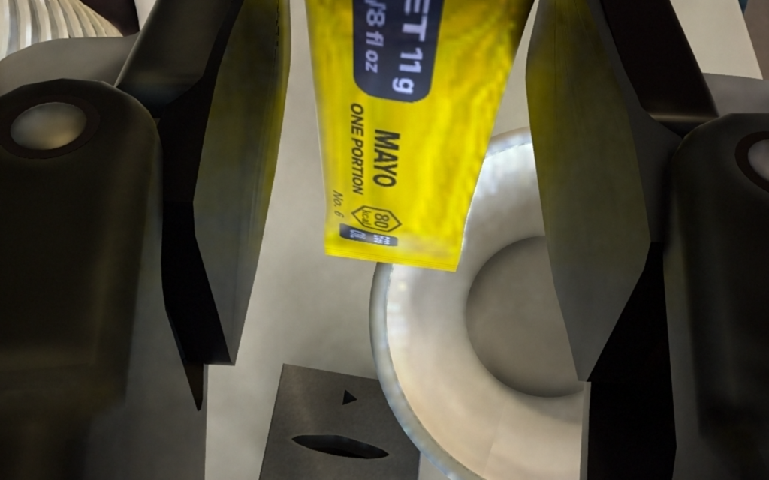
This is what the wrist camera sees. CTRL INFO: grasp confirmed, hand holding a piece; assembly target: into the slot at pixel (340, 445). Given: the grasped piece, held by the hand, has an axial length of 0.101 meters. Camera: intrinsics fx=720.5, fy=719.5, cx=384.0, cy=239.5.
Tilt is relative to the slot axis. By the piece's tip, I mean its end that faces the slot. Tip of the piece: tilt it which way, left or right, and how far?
5° to the left
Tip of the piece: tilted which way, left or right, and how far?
5° to the right
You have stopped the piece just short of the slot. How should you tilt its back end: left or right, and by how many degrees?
Right, 5°
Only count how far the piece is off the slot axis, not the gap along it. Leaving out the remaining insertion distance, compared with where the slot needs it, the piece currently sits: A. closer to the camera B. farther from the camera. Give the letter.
B
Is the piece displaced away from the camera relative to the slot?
Yes
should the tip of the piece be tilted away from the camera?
no
